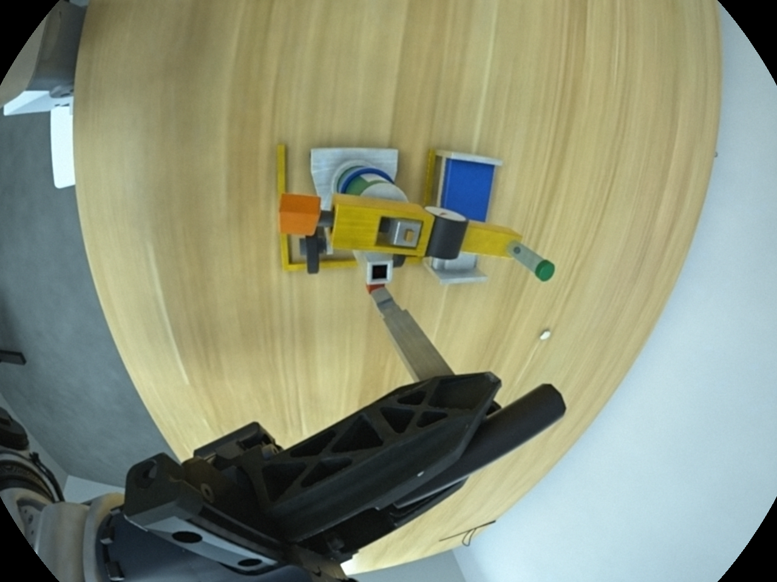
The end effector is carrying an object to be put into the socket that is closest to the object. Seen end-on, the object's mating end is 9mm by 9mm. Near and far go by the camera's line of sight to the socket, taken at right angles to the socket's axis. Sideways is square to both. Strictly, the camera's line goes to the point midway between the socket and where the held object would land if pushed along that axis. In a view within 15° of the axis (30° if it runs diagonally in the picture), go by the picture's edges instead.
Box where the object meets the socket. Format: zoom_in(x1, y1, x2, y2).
zoom_in(310, 240, 410, 340)
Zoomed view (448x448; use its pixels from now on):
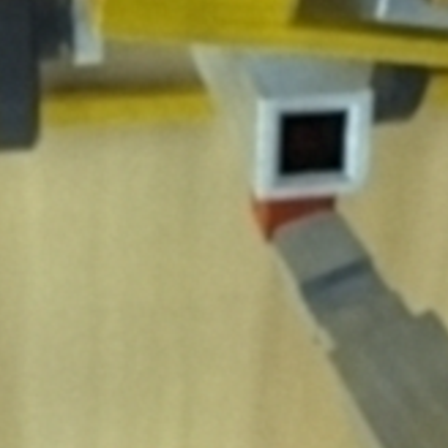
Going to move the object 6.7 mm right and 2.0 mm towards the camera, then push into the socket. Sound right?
No. Tilt the object's back end 4° left, pivoting on its leading end. Turn it 17° clockwise, as seen from its back end. Then make that move, and guide it straight in.
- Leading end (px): (304, 240)
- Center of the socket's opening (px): (314, 146)
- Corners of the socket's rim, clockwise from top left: (278, 113), (354, 108), (350, 177), (275, 183)
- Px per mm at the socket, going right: 7.6
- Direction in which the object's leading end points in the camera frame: [-0.32, -0.45, 0.83]
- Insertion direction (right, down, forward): [-0.27, -0.49, 0.83]
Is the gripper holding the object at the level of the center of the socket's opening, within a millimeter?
No
